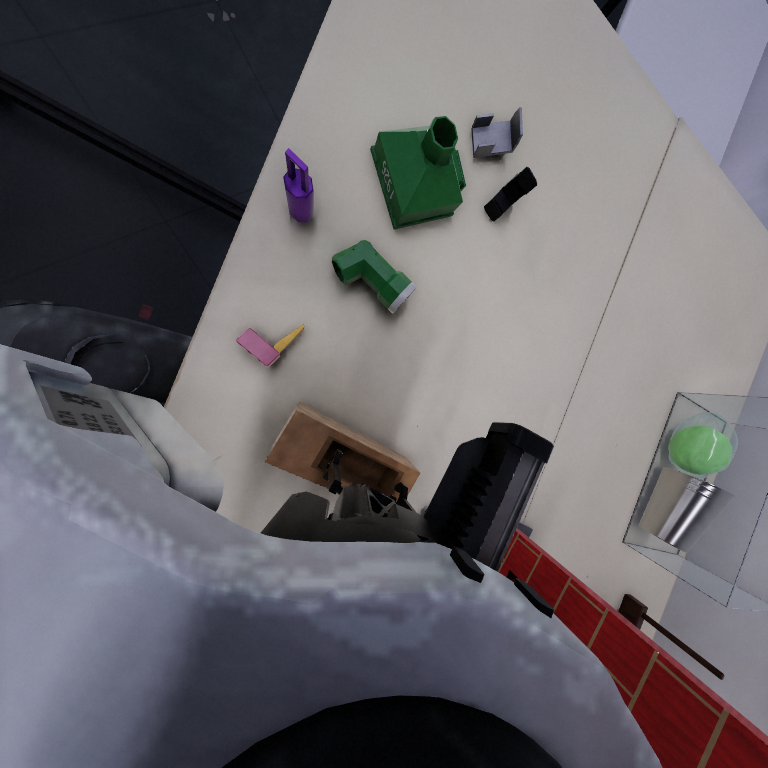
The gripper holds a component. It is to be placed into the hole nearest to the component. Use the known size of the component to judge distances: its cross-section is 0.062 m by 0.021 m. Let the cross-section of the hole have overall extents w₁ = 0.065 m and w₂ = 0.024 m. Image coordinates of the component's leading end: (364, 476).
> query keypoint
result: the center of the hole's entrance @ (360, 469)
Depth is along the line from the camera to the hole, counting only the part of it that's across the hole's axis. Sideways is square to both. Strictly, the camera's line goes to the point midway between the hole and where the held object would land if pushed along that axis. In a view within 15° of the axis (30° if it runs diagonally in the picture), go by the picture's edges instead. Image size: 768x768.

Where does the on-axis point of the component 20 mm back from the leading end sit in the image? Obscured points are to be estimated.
(368, 485)
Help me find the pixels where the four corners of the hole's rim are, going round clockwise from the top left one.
(333, 440), (399, 472), (385, 497), (317, 467)
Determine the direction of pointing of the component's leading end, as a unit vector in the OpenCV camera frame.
[-0.24, 0.05, 0.97]
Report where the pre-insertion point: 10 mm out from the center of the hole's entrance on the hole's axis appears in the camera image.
(362, 475)
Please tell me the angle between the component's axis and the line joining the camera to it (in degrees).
20.3°
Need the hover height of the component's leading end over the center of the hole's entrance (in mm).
5.9 mm
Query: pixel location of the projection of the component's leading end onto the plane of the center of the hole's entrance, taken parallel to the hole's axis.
(362, 473)
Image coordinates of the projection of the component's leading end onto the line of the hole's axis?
(361, 473)
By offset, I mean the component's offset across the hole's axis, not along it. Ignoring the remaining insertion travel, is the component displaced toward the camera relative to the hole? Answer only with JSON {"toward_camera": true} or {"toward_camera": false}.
{"toward_camera": false}
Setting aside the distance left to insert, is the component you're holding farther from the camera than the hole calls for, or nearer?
Farther
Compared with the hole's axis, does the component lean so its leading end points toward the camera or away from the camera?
away
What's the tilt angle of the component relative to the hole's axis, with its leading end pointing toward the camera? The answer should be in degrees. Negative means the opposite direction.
-9.2
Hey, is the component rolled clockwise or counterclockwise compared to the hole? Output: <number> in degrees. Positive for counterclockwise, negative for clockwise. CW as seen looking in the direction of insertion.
-0.3
